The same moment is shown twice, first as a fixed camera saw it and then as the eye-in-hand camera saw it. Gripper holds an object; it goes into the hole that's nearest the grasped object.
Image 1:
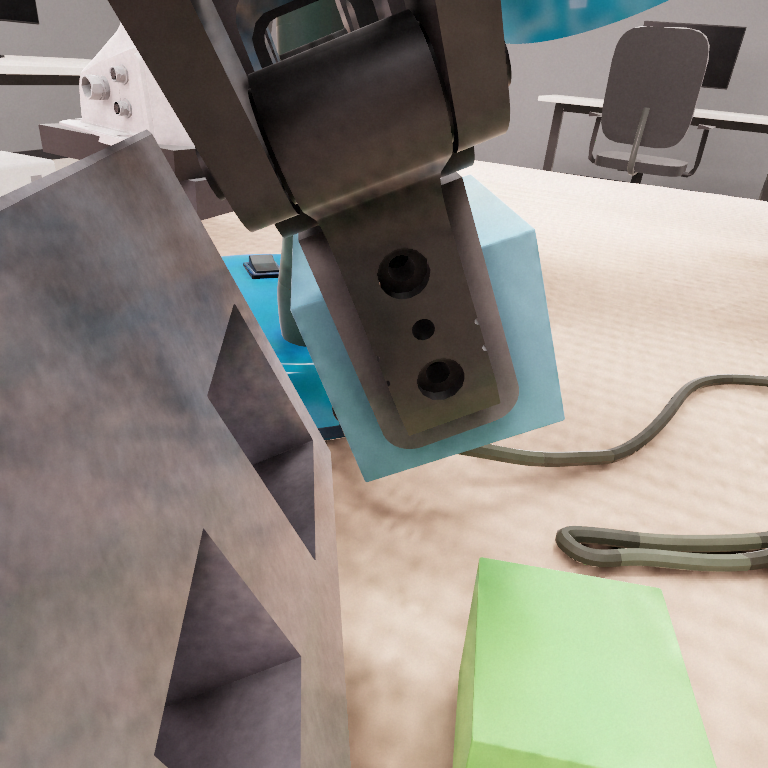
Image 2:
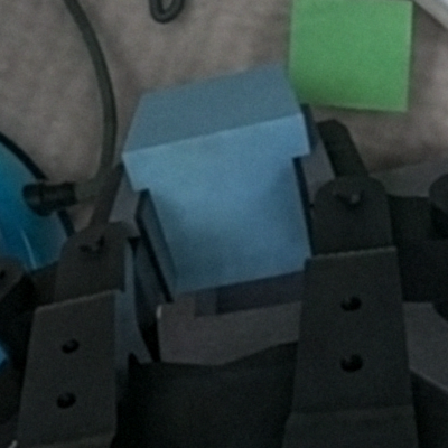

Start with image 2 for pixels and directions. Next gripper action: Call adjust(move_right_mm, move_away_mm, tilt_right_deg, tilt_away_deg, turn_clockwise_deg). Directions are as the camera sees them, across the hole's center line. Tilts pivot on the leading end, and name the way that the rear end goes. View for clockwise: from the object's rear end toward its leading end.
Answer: adjust(3.3, 7.6, -1, -4, 2)
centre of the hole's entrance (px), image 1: [272, 423]
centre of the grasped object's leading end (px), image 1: [326, 352]
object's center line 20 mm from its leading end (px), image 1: [433, 316]
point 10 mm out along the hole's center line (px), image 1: [321, 402]
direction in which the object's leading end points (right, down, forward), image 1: [-0.95, 0.31, 0.06]
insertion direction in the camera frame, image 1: [-0.92, 0.38, 0.09]
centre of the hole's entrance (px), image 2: [265, 257]
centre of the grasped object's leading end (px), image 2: [246, 236]
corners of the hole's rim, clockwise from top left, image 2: [200, 227], [325, 204], [345, 292], [193, 318]
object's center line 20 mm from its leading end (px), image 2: [228, 165]
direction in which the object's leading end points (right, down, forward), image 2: [0.23, 0.90, 0.36]
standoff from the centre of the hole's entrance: 0.0147 m
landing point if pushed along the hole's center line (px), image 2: [257, 279]
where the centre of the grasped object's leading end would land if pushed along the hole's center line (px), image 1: [252, 383]
